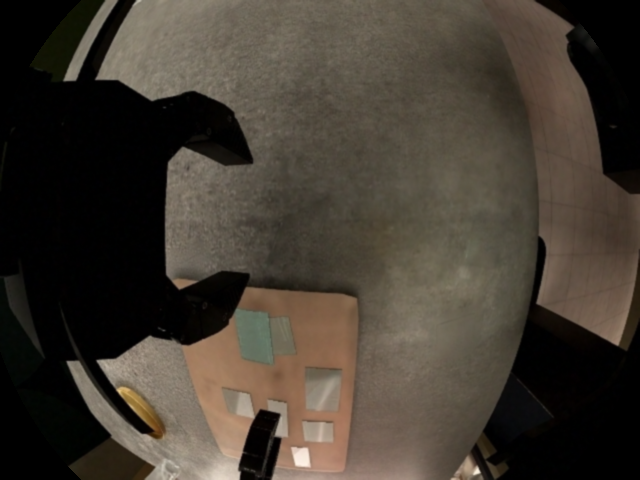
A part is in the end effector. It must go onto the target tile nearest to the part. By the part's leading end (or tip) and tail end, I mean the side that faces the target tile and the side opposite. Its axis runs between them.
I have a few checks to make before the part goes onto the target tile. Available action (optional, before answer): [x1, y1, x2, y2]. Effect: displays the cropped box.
[240, 370, 340, 470]
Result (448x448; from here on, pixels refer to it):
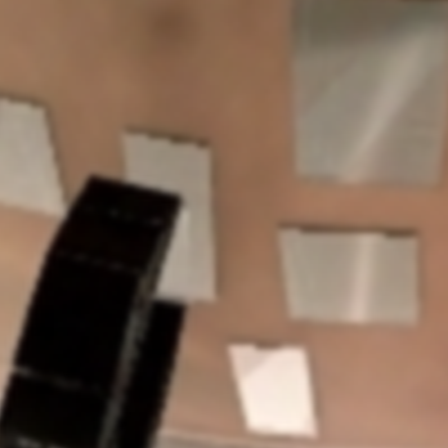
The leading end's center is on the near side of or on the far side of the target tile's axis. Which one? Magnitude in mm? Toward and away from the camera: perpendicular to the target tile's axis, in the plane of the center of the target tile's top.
Unclear from this view: probably between 7.0 mm to the near side and 4.0 mm to the far side. I'd look again from closer, or from another side.
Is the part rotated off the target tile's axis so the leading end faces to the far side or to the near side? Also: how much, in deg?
12° to the near side
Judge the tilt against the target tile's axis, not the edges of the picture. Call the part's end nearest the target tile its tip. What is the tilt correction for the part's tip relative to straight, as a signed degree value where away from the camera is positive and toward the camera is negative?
+12°
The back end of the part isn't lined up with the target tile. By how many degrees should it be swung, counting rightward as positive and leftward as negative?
-5°
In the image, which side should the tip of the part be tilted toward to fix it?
Right
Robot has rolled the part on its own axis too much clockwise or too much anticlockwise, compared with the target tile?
clockwise
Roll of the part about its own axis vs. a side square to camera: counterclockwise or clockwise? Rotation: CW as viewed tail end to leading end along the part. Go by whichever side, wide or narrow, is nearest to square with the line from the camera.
Counterclockwise
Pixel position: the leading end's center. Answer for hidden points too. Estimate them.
[149, 245]
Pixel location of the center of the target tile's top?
[171, 224]
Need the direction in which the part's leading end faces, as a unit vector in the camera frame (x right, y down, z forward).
[0.08, -0.31, 0.95]
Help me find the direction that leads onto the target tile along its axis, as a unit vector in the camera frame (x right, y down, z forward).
[0.10, -0.08, 0.99]
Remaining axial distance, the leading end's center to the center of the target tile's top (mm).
12.4 mm
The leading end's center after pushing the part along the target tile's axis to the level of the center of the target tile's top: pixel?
[158, 220]
